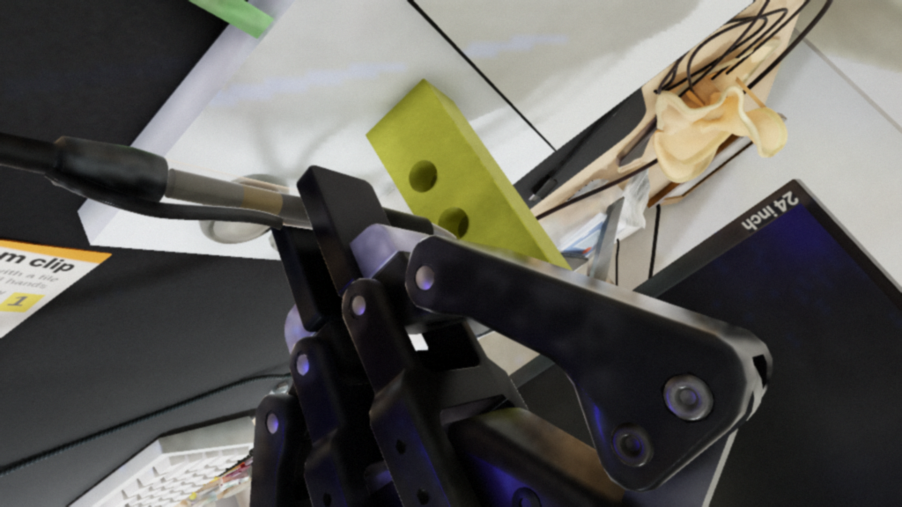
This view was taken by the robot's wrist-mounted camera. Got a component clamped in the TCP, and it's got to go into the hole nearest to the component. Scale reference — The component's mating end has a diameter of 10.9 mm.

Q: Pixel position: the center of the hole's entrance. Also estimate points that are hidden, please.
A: (453, 223)

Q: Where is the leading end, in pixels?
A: (453, 240)

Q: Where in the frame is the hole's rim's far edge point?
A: (438, 220)

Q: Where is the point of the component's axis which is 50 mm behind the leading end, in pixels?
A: (345, 218)

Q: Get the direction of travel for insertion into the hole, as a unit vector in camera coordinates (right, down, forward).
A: [0.45, 0.07, 0.89]

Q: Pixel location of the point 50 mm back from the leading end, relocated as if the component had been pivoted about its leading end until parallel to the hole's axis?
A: (372, 224)

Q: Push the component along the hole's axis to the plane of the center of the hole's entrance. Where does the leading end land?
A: (455, 241)

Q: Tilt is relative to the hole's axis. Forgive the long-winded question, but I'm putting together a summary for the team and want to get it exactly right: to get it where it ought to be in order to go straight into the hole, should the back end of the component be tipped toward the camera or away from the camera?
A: Toward

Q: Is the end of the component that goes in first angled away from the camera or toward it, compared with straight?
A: toward

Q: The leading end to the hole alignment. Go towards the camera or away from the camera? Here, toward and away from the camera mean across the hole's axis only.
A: away
